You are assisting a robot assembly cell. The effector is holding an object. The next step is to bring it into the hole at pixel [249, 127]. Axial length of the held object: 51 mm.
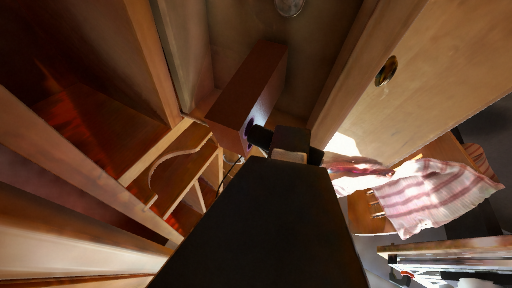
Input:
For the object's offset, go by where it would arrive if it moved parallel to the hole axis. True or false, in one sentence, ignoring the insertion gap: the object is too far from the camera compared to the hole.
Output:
False, it is not too far from the camera.
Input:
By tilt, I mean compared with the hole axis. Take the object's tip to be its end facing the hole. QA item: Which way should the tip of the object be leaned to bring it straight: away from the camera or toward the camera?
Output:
The tip should be leaned 6° toward the camera.
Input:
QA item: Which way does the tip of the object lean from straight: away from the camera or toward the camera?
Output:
The tip leans 6° away from the camera.
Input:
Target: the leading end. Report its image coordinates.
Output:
(251, 132)
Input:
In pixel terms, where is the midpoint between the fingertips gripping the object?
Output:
(290, 139)
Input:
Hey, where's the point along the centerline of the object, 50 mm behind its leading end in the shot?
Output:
(322, 161)
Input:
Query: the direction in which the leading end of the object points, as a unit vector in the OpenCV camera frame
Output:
[-0.87, -0.36, 0.34]
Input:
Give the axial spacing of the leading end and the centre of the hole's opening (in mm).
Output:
6 mm
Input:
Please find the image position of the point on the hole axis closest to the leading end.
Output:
(255, 129)
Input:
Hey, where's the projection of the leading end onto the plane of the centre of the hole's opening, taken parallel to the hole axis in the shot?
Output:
(244, 130)
